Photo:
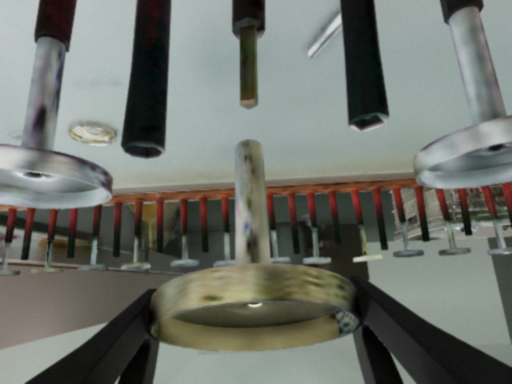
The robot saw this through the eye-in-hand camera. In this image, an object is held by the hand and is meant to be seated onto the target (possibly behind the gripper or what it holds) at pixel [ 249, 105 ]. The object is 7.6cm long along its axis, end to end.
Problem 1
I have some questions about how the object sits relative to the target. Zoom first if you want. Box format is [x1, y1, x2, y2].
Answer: [150, 50, 330, 230]
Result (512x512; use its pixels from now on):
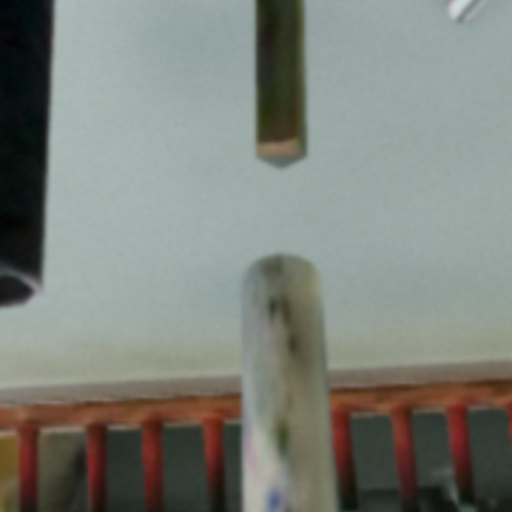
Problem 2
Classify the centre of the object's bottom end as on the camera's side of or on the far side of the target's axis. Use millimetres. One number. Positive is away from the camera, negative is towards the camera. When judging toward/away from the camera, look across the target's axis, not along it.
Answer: 3.1
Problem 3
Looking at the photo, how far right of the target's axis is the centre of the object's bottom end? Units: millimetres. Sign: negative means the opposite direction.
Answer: -0.9
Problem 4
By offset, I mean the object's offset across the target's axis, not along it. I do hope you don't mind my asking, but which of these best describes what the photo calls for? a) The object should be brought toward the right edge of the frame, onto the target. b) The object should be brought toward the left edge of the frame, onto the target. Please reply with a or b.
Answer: a
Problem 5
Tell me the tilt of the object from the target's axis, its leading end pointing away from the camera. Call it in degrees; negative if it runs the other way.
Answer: 20
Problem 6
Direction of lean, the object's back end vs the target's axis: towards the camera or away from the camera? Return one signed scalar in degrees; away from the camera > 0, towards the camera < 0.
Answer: -20
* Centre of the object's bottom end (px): (281, 282)
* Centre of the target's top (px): (281, 156)
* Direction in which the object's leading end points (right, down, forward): [-0.04, -0.82, 0.57]
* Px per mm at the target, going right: 6.3
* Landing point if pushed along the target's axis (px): (276, 166)
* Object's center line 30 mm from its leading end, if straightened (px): (289, 472)
